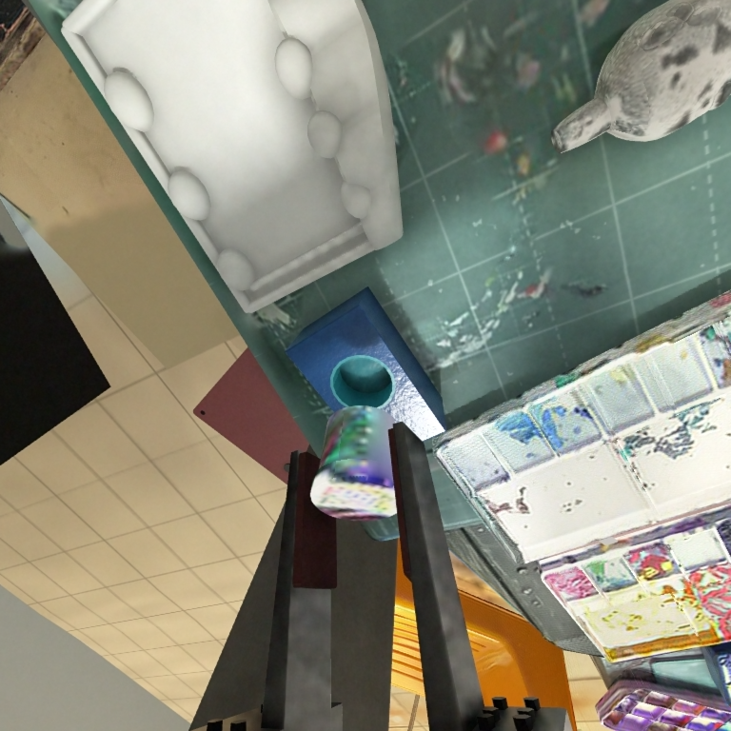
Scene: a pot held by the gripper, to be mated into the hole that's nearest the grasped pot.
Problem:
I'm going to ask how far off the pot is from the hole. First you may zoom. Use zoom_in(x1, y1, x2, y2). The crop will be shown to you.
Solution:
zoom_in(290, 340, 570, 620)
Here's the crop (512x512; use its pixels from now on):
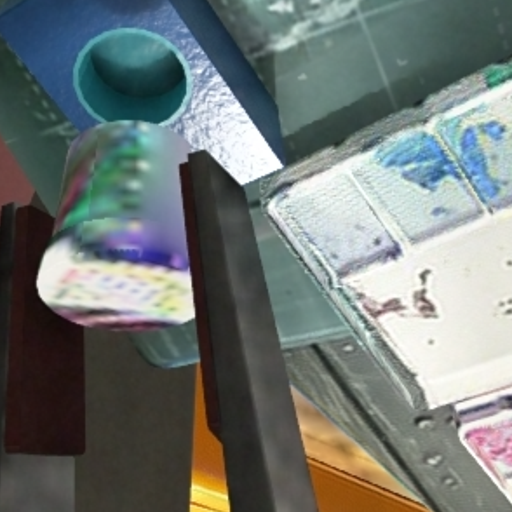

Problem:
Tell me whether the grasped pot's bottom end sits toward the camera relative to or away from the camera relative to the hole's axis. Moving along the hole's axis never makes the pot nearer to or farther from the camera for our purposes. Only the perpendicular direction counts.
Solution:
Toward

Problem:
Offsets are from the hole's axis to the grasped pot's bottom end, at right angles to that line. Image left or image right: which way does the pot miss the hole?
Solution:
Image right

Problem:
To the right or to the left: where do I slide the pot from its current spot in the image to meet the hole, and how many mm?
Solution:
To the left, 4 mm

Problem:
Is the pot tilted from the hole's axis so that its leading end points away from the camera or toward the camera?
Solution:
Toward

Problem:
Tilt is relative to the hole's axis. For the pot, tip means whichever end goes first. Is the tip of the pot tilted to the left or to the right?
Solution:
The tip is tilted to the left.

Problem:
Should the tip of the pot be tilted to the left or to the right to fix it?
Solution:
The tip should be tilted to the right.

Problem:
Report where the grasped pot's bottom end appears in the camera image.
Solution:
[130, 160]

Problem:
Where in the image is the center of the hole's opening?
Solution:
[132, 82]

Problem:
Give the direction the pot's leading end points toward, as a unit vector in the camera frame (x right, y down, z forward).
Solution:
[0.03, -0.70, 0.72]

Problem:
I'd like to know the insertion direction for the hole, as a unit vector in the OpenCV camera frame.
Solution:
[0.13, -0.44, 0.89]

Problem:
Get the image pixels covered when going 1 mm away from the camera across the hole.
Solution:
3.0

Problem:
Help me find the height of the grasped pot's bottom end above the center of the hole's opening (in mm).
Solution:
44 mm

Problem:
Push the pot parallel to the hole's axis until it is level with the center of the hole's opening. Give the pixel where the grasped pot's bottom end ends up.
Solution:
[152, 65]

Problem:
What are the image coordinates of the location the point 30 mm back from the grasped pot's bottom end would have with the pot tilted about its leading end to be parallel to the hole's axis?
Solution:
[107, 261]

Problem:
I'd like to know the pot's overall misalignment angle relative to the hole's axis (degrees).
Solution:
18°
